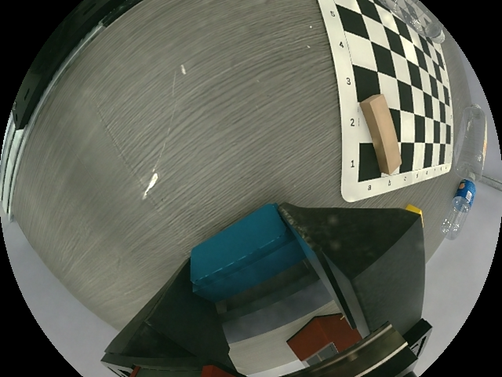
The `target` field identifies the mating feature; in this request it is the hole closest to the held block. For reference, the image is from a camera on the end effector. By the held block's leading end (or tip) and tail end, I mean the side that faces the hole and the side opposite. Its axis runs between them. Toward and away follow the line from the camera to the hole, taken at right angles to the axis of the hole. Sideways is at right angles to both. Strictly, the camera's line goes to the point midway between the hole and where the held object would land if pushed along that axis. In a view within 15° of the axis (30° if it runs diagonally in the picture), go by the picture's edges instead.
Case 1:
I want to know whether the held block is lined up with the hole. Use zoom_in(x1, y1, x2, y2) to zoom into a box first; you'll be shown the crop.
zoom_in(180, 167, 390, 377)
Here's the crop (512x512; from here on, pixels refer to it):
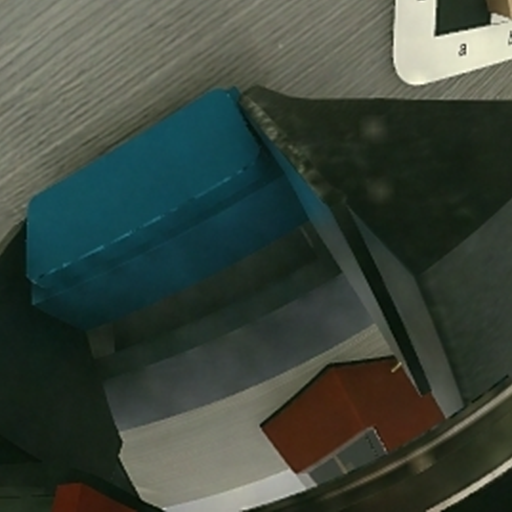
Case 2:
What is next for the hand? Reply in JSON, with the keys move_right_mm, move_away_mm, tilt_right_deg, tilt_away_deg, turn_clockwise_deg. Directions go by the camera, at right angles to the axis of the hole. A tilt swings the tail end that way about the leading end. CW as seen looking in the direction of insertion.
{"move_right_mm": -4.6, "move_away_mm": 0.2, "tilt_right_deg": 6, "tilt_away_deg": 9, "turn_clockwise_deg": -1}
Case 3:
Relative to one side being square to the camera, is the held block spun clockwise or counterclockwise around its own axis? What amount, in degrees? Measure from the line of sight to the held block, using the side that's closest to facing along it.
Clockwise, 23.3 degrees
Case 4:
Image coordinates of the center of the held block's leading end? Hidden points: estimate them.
(177, 234)
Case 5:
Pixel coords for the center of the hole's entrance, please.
(186, 271)
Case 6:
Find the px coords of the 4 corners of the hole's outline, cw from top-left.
(85, 273), (272, 179), (320, 256), (87, 361)
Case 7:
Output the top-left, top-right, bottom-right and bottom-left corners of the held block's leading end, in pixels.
(74, 239), (262, 132), (316, 216), (84, 332)
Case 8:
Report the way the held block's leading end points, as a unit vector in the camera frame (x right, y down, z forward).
[0.48, 0.72, 0.50]
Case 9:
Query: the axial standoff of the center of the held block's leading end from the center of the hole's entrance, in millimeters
12.9 mm
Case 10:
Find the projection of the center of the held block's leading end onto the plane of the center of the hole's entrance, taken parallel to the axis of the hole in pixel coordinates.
(199, 261)
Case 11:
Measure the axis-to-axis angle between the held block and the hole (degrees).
10.6 degrees
